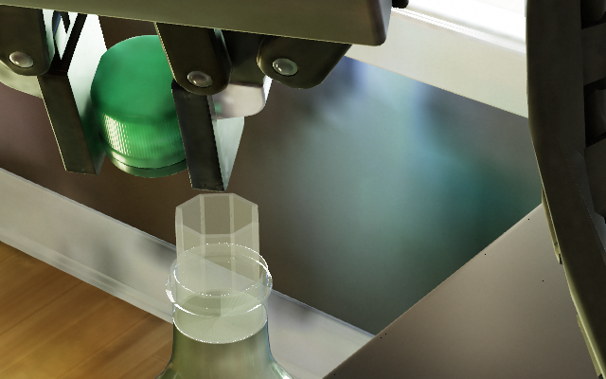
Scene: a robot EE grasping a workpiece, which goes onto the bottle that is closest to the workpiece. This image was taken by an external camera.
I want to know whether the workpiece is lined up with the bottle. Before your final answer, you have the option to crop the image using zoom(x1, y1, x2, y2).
zoom(90, 0, 380, 290)
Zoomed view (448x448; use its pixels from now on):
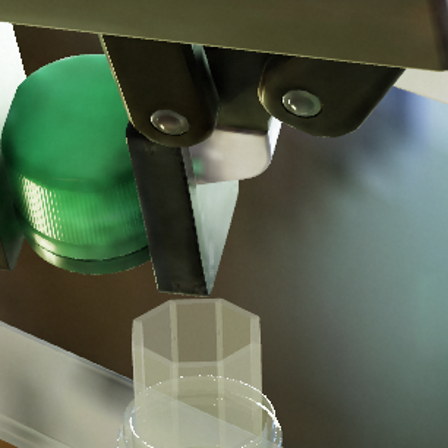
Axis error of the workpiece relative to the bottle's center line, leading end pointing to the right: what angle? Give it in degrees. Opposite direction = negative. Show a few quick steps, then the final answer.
Leading end at (104, 207)
20 mm back along its center line: (86, 119)
If it were straight, that would be at (97, 86)
The difference has a component of 11.8 px to the left
At about 7.01 px/mm, that's 11.8 / 7.01 = 1.7 mm
Its top leans asin(1.7 / 20) = 5° that way, so its leading end points to the right
Answer: 5
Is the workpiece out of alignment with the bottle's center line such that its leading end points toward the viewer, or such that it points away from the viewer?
away
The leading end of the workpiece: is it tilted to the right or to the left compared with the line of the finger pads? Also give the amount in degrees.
left, 1 deg
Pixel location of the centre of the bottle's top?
(196, 332)
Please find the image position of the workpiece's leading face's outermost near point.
(109, 274)
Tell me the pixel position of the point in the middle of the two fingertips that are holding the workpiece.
(102, 231)
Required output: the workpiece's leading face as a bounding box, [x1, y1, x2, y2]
[20, 142, 188, 275]
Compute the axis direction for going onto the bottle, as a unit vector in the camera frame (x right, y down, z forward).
[0.00, 0.85, 0.52]
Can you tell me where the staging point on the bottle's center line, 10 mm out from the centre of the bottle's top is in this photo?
(194, 276)
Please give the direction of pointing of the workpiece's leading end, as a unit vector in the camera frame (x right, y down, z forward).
[0.05, 0.60, 0.80]
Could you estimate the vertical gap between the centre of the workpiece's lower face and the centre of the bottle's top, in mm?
22.7 mm
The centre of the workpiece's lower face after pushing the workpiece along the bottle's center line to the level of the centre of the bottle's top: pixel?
(111, 336)
